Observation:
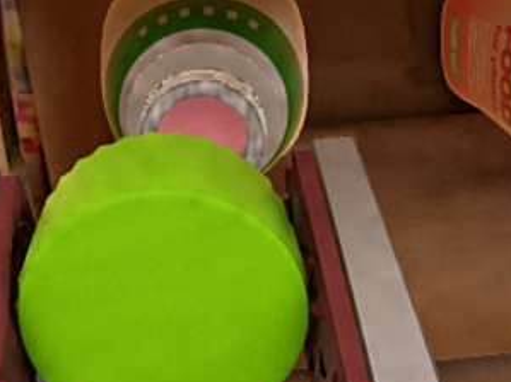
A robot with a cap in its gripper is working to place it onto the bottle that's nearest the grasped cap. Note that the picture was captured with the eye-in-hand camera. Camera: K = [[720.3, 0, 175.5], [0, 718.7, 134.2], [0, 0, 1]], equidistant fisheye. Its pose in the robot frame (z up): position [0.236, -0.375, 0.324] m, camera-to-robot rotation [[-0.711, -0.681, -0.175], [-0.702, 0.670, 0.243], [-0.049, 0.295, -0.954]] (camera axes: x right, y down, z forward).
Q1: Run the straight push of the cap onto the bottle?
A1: No. Tilt the cap's tail end 3° left, pivoting on its leading end. Move the cap 0.0040 m right and 0.0041 m away from the camera. Then guide it straight on.
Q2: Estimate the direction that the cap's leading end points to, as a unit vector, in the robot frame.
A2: [0.04, 0.04, -1.00]
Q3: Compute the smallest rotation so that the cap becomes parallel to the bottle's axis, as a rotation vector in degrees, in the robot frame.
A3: [-2, 2, 0]
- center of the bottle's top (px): (201, 140)
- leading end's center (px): (164, 255)
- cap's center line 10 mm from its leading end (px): (163, 296)
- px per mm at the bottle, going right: 5.0
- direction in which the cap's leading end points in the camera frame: [-0.01, -0.29, 0.96]
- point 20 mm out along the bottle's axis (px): (200, 175)
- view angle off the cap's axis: 27°
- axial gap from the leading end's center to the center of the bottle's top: 0.0600 m
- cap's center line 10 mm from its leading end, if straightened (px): (158, 296)
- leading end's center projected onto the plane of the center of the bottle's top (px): (183, 119)
